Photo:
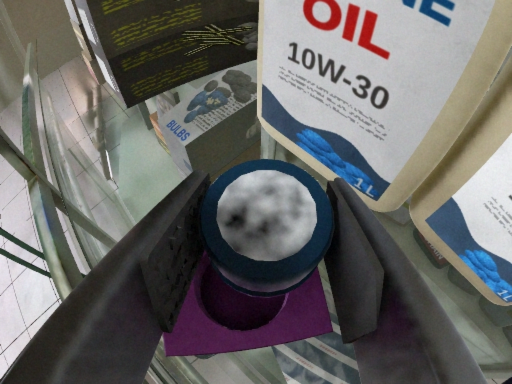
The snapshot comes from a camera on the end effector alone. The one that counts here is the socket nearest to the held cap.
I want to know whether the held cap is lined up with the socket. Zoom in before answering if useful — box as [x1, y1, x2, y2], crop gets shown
[130, 154, 360, 384]
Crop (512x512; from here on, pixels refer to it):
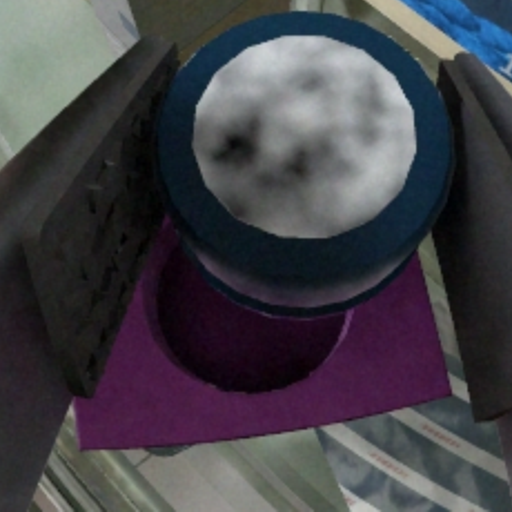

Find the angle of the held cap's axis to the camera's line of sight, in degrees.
19°

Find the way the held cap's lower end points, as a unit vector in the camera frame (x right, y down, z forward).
[0.01, 0.50, 0.87]

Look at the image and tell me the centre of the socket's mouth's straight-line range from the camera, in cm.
11.5 cm

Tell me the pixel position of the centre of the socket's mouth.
x=247, y=287

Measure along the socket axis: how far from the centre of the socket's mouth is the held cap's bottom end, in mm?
Unclear when looking along the axis: probably 21 to 34 mm. A side view would help.

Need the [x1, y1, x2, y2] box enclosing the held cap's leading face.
[173, 82, 424, 320]

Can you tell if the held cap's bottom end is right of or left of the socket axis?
Right

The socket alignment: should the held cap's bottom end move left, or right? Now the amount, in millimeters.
Left, 9.8 mm

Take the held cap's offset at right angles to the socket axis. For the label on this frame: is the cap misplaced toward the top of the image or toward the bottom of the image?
Top

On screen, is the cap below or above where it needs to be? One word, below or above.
above

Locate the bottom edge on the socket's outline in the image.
x=245, y=394

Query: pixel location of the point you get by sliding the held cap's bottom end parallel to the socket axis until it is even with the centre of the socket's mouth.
x=295, y=237

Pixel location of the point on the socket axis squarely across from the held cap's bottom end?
x=238, y=256

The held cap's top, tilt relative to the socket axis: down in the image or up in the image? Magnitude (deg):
Down, 2°

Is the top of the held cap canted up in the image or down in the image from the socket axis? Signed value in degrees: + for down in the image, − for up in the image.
2

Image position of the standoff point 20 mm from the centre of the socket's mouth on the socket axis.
x=241, y=266

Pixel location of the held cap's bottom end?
x=300, y=193
